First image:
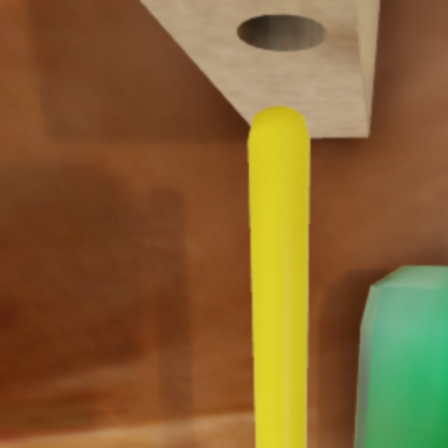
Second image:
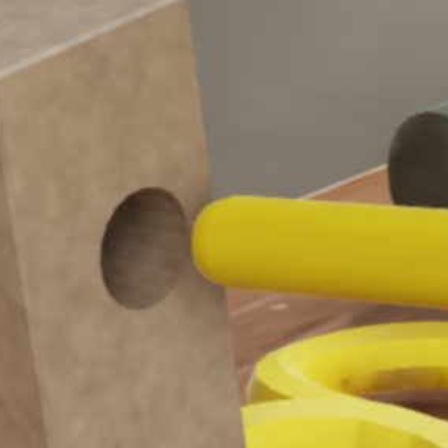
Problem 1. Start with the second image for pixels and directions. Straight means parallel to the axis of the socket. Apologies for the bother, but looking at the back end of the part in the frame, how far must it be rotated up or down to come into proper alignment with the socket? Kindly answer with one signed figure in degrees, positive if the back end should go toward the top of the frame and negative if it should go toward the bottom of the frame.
-5°
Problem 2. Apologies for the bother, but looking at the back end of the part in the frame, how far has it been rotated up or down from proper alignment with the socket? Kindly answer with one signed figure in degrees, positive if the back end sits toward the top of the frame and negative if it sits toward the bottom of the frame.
+5°
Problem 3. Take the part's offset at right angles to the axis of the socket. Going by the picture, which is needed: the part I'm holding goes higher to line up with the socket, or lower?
lower
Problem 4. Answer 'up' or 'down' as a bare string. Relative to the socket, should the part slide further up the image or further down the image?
down
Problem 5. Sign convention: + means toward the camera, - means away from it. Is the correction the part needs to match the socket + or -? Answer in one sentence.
The correction is -.
